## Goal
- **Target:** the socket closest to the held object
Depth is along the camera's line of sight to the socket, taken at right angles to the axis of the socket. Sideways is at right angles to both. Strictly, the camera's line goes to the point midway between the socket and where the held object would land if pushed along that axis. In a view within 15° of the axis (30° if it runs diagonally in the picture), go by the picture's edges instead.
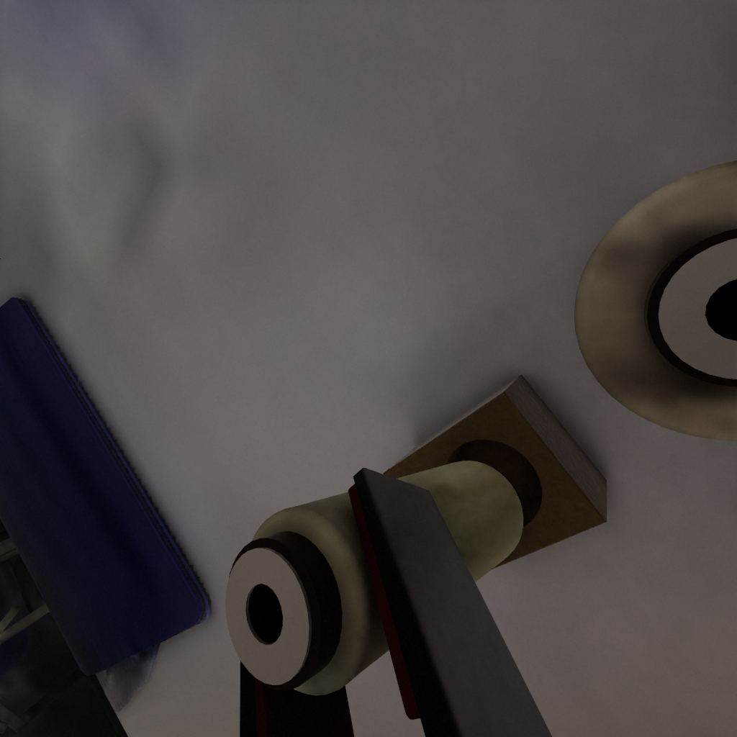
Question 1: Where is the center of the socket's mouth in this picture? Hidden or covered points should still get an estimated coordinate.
(490,486)
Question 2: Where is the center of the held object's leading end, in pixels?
(477,508)
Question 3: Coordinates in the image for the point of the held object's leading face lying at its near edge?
(501,472)
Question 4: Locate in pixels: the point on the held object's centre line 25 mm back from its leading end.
(455,519)
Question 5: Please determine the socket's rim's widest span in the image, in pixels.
104 px
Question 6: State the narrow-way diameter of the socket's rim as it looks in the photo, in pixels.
85 px
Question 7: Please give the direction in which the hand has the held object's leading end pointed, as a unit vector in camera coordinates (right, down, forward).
[0.57, 0.12, 0.81]
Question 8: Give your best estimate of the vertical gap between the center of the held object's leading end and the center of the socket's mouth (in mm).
13.2 mm
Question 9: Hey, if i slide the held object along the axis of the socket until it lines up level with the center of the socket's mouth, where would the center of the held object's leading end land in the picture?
(485,495)
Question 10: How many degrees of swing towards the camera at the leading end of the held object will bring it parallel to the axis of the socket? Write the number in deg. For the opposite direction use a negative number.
+12
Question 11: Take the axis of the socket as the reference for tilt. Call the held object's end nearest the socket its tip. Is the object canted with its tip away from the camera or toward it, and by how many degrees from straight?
Tip away from the camera, 12°
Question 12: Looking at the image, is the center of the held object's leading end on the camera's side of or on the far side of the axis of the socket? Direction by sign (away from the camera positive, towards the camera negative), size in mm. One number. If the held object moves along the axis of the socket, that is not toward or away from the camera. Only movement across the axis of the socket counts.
+5.6
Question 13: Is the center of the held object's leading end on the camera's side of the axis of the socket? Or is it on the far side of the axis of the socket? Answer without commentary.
far side
